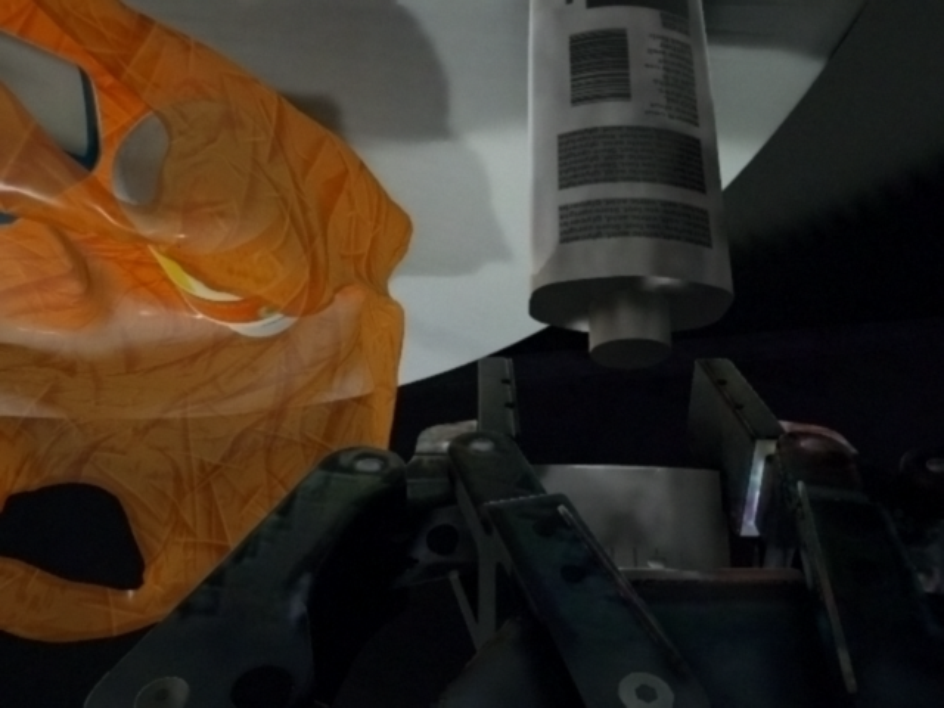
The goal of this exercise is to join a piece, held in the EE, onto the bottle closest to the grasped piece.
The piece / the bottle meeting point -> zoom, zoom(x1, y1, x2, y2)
zoom(380, 290, 750, 660)
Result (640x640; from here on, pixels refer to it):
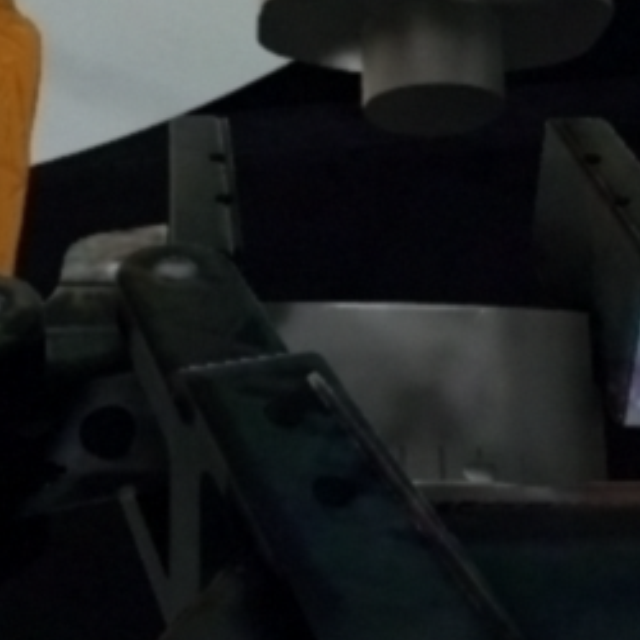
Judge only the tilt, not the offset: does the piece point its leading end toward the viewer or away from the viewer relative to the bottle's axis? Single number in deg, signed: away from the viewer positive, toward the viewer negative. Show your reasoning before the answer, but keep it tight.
Leading end at (395, 316)
10 mm back along its center line: (397, 400)
If it were straight, that would be at (398, 399)
The difference has a component of 1.8 px away from the viewer
At about 1.46 px/mm, that's 1.8 / 1.46 = 1.2 mm
Its tail end leans asin(1.2 / 10) = 7° that way, so its leading end points toward the viewer
Answer: -7
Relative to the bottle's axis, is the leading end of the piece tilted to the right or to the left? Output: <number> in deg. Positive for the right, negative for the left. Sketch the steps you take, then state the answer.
Leading end at (395, 316)
10 mm back along its center line: (397, 400)
If it were straight, that would be at (398, 399)
The difference has a component of 1.3 px to the left
At about 8.52 px/mm, that's 1.3 / 8.52 = 0.2 mm
Its tail end leans asin(0.2 / 10) = 1° that way, so its leading end points to the right
Answer: 1
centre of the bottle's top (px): (434, 110)
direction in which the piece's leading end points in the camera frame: [0.02, -0.96, 0.26]
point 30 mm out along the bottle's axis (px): (445, 341)
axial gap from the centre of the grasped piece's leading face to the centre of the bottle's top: 26.9 mm
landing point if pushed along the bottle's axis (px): (388, 111)
